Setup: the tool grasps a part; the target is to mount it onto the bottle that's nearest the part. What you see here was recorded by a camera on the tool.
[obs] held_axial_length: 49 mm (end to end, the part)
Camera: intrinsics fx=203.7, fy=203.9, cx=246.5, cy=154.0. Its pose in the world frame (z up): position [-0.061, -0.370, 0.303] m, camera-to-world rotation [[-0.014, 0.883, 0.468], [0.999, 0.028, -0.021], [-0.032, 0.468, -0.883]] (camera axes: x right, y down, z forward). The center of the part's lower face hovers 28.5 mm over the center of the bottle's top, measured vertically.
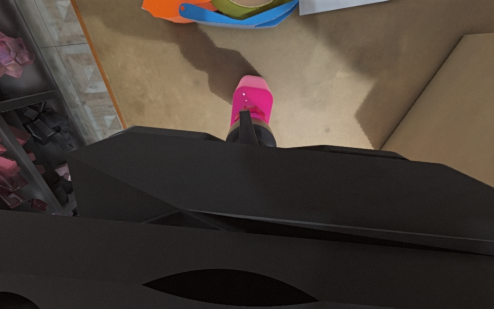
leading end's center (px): [250, 139]
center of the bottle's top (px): [250, 126]
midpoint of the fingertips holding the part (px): [251, 159]
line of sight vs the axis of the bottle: 20°
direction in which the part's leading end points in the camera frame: [0.00, -0.38, 0.93]
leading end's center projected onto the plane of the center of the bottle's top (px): [250, 126]
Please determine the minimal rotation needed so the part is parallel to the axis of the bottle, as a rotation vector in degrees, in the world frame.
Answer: [1, 6, 0]
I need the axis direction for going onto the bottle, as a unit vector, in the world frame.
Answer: [0.00, 0.00, -1.00]
